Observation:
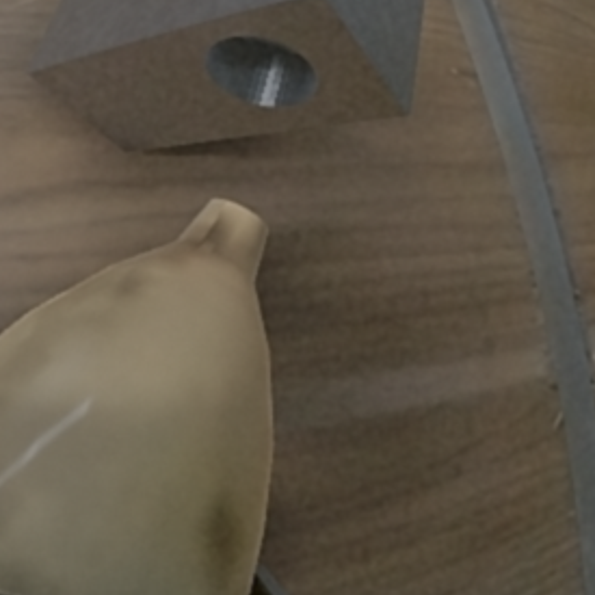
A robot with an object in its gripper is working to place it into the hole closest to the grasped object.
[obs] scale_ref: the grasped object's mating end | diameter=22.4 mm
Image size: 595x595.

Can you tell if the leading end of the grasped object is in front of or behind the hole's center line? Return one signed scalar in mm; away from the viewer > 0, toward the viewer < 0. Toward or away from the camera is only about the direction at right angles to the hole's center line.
0.9
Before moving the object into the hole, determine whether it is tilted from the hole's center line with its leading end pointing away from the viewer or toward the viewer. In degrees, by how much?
Toward, 5°
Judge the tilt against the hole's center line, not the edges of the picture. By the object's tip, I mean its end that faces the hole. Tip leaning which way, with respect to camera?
Toward the camera.
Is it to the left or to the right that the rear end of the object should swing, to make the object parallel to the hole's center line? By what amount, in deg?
Right, 12°
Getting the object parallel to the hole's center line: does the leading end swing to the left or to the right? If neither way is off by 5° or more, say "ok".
Left
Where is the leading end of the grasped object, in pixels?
[241, 212]
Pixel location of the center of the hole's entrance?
[260, 73]
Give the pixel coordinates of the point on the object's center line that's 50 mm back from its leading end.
[108, 455]
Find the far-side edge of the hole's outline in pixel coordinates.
[253, 103]
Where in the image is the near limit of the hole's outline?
[269, 39]
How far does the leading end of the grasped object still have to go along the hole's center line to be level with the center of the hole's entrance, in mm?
30.2 mm
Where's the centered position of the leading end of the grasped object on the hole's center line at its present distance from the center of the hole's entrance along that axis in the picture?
[223, 204]
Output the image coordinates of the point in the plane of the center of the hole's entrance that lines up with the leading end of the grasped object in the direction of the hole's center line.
[277, 80]
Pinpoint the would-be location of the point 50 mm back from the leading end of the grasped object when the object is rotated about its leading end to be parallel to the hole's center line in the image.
[163, 479]
